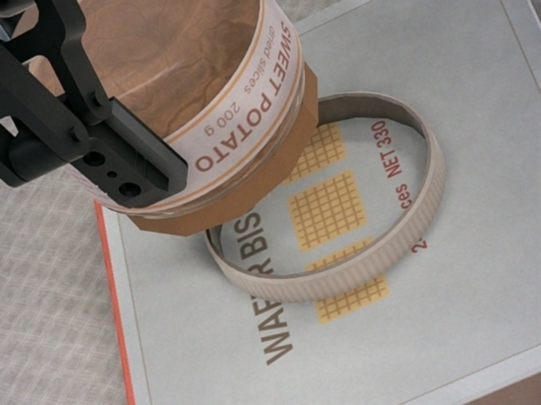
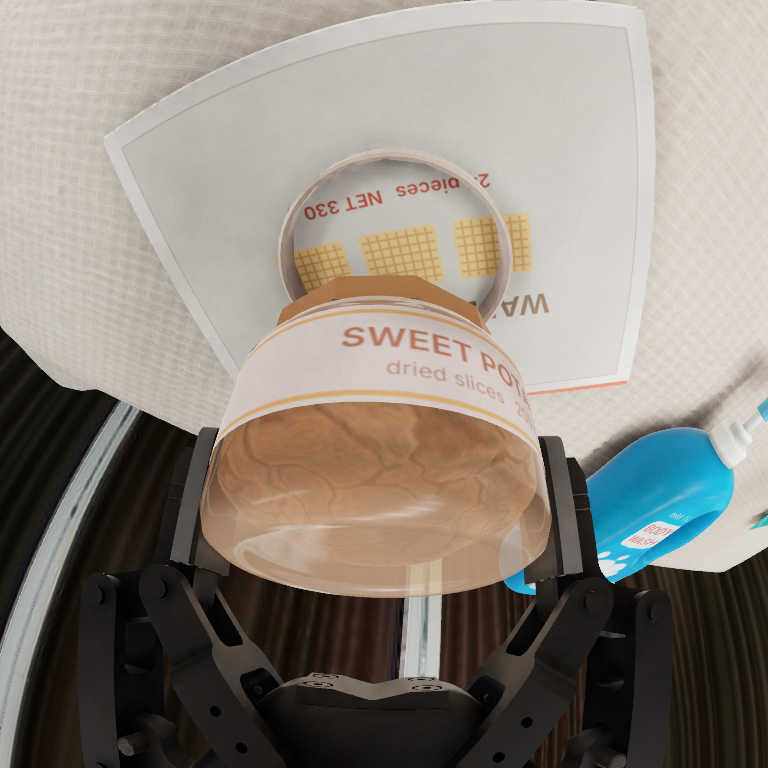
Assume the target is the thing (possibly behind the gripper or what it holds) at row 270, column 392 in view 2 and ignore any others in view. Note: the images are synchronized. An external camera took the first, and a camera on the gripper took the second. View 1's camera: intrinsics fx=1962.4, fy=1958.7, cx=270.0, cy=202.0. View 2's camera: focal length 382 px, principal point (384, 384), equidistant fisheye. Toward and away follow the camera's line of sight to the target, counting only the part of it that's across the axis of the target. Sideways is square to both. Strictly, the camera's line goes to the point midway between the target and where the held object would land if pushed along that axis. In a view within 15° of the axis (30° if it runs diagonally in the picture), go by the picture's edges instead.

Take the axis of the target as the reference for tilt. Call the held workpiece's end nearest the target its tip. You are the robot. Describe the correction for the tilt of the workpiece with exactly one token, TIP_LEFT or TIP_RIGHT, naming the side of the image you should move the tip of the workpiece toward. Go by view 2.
TIP_RIGHT
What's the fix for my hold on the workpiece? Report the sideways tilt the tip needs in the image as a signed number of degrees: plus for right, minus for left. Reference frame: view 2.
4°
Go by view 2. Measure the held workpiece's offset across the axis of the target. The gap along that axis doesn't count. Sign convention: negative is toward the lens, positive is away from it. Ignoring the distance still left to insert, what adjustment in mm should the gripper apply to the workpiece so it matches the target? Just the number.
-22.8
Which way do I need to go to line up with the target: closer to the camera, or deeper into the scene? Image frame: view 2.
Closer to the camera.
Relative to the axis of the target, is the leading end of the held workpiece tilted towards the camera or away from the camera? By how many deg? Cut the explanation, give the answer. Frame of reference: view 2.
Towards, 5°
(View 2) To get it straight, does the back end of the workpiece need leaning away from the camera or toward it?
Toward the camera
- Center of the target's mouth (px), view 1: (315, 182)
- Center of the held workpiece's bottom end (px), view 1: (215, 139)
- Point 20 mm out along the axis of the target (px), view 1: (291, 141)
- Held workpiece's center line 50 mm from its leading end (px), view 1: (132, 40)
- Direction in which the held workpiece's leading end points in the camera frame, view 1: [0.49, 0.58, 0.66]
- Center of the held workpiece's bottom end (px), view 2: (381, 373)
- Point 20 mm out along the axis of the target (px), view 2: (387, 298)
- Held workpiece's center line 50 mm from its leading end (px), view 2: (375, 522)
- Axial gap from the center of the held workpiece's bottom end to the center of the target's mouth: 28.3 mm
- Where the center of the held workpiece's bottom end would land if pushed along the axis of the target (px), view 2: (388, 324)
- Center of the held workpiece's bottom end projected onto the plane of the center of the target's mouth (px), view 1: (251, 197)
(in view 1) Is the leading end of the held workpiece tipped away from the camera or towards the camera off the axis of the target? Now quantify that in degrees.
Away, 1°
